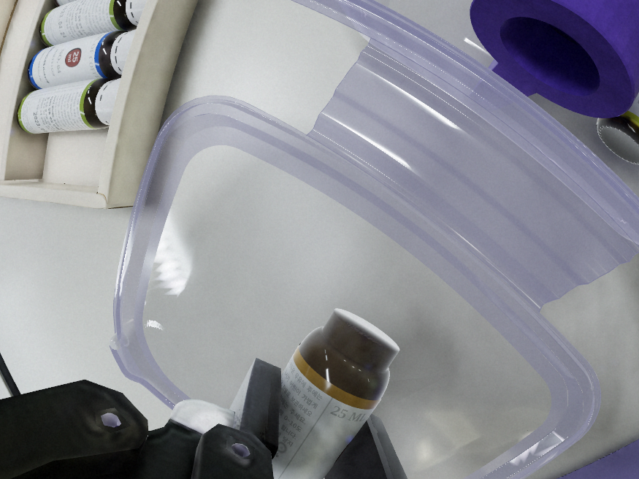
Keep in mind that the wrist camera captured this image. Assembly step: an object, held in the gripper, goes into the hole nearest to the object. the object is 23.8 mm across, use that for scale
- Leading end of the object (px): (367,329)
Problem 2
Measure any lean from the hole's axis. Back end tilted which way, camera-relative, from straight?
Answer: Toward the camera.
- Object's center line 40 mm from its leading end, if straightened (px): (287,440)
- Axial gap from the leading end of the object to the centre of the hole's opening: 77.3 mm
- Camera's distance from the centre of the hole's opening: 9.4 cm
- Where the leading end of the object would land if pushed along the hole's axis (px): (546,64)
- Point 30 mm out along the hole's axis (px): (485,154)
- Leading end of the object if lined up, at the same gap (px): (363,332)
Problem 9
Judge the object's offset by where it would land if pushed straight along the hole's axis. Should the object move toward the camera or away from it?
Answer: toward
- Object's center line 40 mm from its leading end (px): (288,452)
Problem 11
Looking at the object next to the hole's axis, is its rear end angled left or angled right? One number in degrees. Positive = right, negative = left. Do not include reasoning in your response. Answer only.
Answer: 2.7
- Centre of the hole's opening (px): (549,57)
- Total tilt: 6.9 degrees
